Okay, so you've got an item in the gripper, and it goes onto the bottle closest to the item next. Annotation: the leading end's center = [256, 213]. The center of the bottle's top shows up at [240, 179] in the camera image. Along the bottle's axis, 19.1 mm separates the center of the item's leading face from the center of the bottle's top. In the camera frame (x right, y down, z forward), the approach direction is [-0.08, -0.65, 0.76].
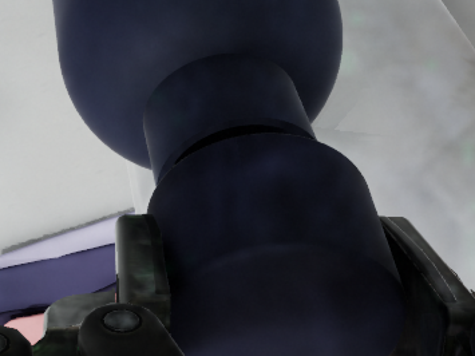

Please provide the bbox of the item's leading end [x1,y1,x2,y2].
[145, 130, 369, 285]
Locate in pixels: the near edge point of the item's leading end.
[232, 134]
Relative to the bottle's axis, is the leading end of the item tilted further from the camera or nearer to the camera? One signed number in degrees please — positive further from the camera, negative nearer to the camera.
4
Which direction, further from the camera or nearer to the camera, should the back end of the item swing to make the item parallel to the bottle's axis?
Further
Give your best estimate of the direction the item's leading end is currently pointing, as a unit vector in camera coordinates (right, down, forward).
[0.02, -0.62, 0.79]
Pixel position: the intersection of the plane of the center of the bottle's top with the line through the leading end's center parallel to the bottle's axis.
[234, 144]
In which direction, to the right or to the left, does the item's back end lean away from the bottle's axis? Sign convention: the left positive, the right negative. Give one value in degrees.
5
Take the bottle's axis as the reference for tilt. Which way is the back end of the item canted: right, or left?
It's canted left.
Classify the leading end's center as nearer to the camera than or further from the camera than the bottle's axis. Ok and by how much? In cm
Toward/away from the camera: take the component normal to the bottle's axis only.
Nearer, 1.11 cm
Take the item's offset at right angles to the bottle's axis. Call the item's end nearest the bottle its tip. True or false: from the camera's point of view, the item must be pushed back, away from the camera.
True
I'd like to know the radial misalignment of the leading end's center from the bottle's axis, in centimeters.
1.12 cm
